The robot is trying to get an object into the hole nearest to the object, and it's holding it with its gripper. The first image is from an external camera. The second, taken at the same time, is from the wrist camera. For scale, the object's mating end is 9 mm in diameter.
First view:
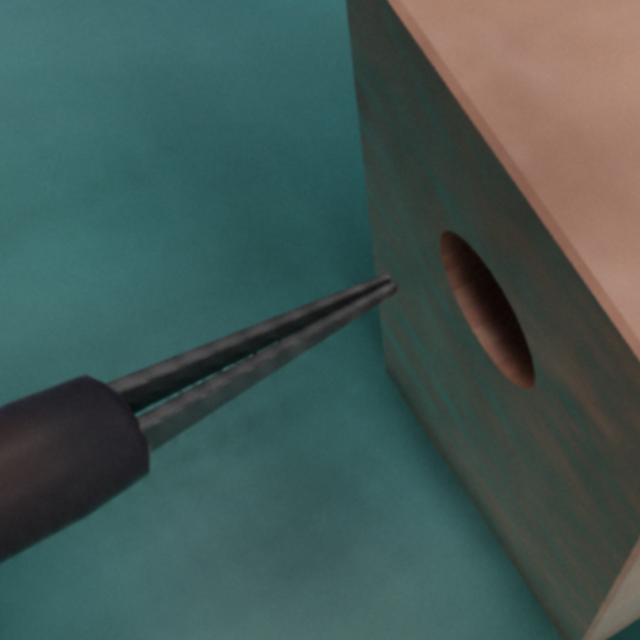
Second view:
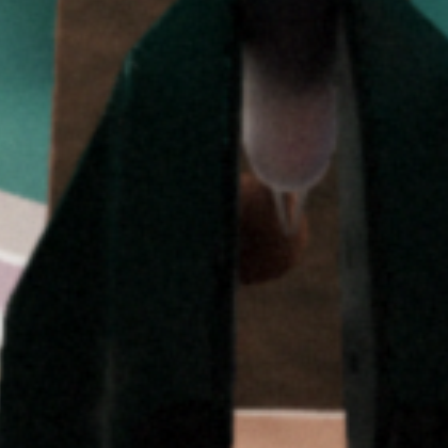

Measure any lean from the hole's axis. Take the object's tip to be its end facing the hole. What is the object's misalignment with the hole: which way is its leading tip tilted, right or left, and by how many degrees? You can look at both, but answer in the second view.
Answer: Right, 3 degrees
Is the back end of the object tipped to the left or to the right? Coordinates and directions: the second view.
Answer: left
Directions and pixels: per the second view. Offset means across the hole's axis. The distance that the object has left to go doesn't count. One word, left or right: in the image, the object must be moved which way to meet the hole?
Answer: left
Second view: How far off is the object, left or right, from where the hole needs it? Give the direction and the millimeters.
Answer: 4.9 mm right
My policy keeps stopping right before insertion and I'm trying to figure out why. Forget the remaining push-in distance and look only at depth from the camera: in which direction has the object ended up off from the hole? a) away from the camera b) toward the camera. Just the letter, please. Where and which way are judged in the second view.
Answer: b
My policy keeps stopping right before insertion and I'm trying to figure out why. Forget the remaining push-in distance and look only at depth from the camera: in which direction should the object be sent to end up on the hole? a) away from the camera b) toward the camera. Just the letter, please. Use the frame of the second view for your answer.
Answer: a
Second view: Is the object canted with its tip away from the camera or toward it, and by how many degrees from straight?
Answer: Tip away from the camera, 9°
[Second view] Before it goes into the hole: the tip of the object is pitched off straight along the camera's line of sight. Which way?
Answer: Away from the lens
